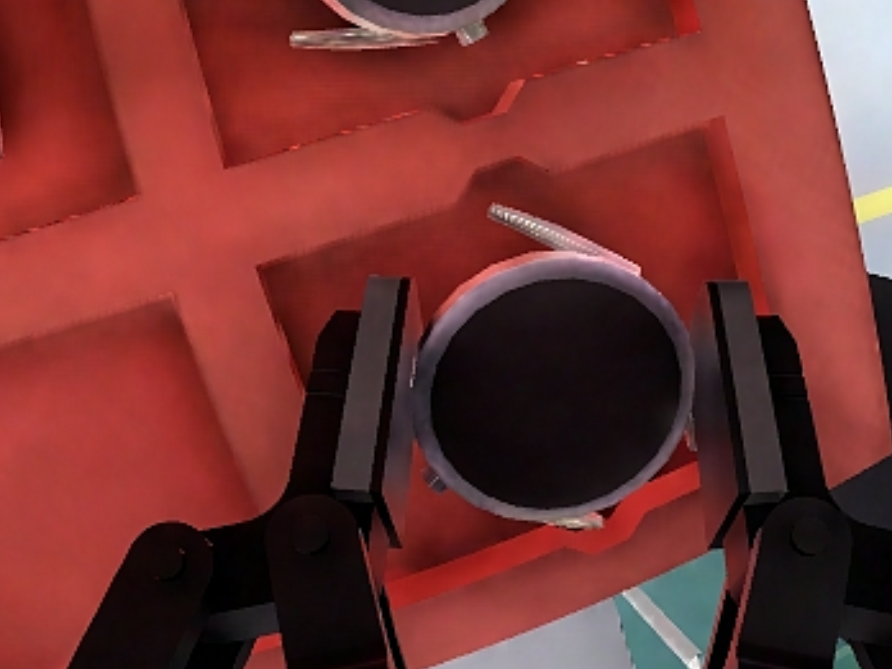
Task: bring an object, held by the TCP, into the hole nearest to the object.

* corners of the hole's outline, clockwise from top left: (245, 241), (719, 92), (799, 457), (396, 627)

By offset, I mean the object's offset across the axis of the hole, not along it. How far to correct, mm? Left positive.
-6.4 mm

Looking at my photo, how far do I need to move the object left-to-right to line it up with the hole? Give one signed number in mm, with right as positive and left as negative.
+6.4 mm
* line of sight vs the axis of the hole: 24.8°
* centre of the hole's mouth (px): (558, 372)

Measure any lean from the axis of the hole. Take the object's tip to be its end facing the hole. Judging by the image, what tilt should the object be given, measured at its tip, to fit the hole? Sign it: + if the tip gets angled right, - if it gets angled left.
-6.5°

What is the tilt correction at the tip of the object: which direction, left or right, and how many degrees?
Left, 6.5°
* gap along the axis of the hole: 13.5 mm
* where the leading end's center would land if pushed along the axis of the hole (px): (524, 354)
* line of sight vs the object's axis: 25.0°

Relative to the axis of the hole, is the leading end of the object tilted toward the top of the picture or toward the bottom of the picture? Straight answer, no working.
up

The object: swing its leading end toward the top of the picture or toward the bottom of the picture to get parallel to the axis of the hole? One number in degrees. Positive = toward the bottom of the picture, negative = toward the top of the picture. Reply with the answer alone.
5.2
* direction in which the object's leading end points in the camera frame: [-0.18, -0.12, 0.98]

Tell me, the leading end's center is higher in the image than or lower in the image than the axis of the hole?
higher

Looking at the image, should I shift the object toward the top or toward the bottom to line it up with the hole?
Shift it toward the bottom of the image.
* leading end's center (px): (546, 375)
